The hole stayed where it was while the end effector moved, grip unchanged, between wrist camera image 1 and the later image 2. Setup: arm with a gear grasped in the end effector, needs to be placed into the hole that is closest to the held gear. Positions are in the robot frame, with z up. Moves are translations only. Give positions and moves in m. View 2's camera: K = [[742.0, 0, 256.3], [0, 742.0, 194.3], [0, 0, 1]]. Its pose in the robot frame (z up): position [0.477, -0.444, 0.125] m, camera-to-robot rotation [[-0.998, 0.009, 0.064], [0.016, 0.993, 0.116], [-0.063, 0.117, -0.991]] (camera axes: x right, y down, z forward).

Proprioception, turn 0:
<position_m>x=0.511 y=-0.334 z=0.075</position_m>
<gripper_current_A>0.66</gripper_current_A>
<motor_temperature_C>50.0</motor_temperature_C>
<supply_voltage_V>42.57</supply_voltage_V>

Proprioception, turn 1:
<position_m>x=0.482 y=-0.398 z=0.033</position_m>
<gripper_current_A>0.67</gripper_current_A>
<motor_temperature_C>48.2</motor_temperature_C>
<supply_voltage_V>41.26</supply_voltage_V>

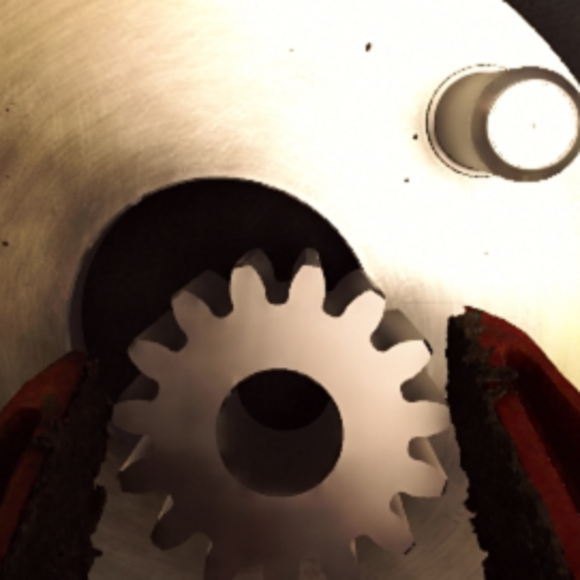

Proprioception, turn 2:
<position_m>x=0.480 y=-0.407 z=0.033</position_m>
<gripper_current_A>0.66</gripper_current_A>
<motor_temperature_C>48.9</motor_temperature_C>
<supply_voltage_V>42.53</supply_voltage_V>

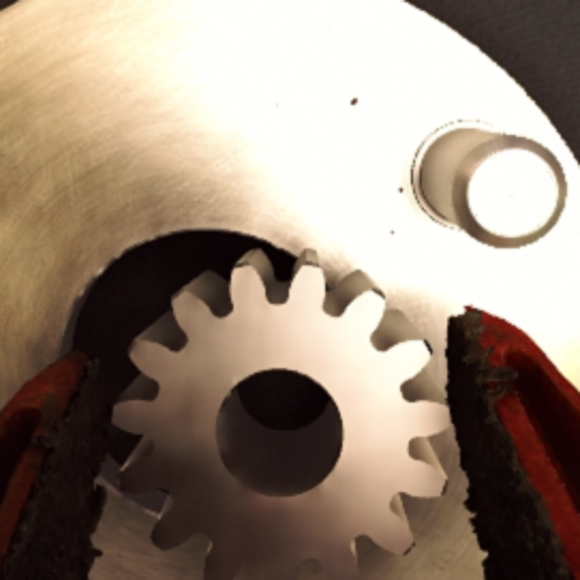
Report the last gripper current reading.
0.66 A
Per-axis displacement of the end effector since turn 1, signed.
x=-0.002 y=-0.009 z=0.000
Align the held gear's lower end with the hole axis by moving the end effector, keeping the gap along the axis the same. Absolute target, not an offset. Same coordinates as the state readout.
x=0.493 y=-0.405 z=0.033
